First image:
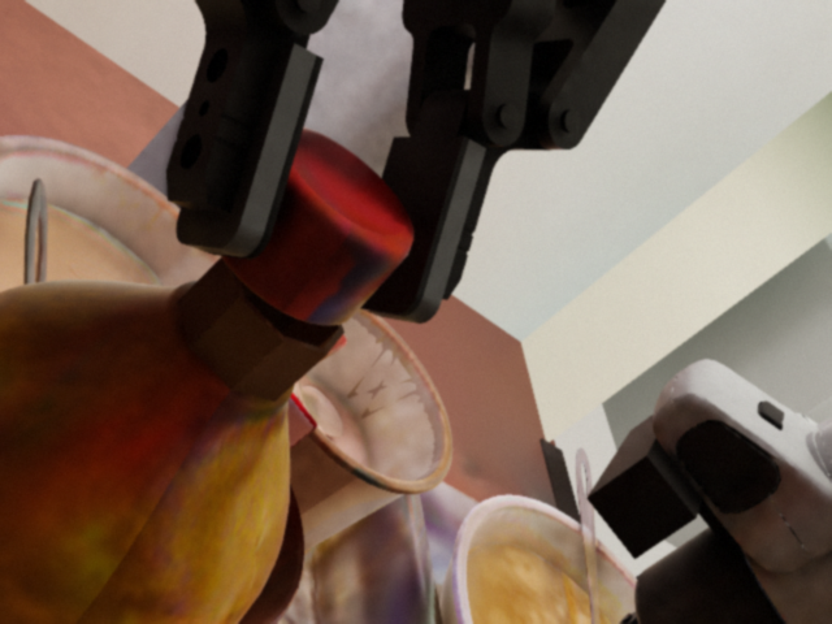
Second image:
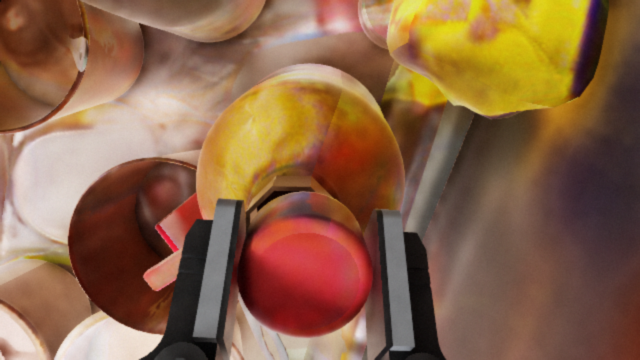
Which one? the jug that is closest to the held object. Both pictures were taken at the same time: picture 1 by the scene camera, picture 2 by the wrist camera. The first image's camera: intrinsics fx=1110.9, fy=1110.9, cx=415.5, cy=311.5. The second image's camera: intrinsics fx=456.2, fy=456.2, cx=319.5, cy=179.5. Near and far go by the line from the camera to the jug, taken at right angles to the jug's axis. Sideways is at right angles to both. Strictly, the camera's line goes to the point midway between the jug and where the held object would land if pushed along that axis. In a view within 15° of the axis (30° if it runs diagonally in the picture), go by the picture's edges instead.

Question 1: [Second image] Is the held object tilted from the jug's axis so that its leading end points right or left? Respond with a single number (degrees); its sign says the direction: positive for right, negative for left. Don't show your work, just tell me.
-4
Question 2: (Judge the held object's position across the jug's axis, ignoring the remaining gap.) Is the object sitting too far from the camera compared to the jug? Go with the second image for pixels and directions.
Yes
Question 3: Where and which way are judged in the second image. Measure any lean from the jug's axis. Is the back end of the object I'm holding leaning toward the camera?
No.
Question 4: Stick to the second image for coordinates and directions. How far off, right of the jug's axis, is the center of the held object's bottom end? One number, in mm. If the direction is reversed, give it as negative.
4.5
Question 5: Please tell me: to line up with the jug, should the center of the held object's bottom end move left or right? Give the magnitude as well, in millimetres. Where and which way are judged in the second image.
Left, 4.5 mm
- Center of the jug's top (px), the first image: (287, 293)
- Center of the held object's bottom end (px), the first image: (280, 262)
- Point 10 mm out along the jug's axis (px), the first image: (319, 262)
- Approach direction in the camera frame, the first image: [-0.68, 0.60, 0.42]
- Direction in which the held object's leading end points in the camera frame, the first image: [-0.62, 0.67, 0.42]
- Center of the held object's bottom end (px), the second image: (304, 246)
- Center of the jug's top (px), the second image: (291, 230)
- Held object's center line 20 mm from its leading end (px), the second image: (306, 279)
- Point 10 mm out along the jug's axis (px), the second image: (289, 241)
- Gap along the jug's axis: 4.1 mm
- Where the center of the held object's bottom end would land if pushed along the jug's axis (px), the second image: (304, 241)
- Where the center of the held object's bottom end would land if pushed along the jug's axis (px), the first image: (267, 274)
